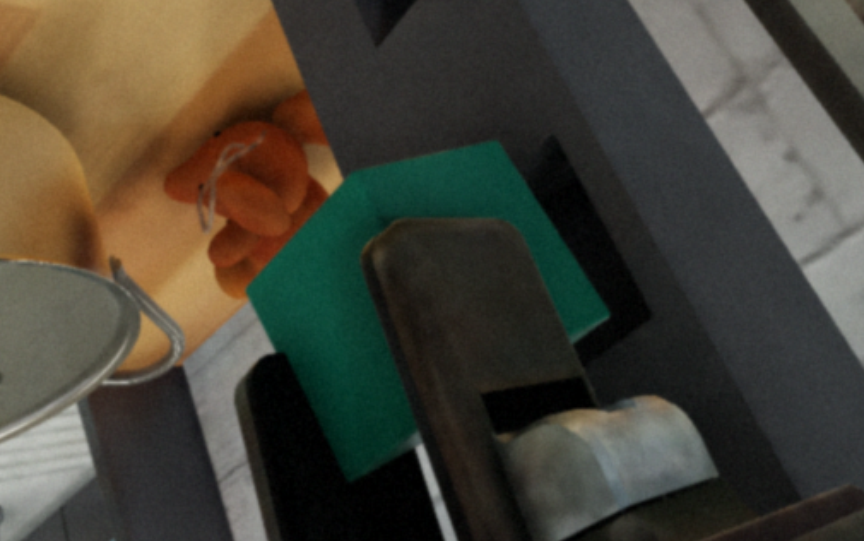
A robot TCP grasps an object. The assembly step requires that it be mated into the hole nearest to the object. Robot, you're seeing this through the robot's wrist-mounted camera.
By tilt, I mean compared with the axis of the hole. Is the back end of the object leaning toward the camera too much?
Yes
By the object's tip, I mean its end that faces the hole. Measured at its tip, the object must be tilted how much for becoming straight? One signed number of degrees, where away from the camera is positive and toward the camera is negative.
-5°
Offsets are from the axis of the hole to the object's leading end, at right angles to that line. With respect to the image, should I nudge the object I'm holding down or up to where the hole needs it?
down
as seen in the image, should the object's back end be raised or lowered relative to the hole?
it should be raised.
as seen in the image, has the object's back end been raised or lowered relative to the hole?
it's been lowered.
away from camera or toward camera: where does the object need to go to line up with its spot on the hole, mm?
toward camera, 0.7 mm
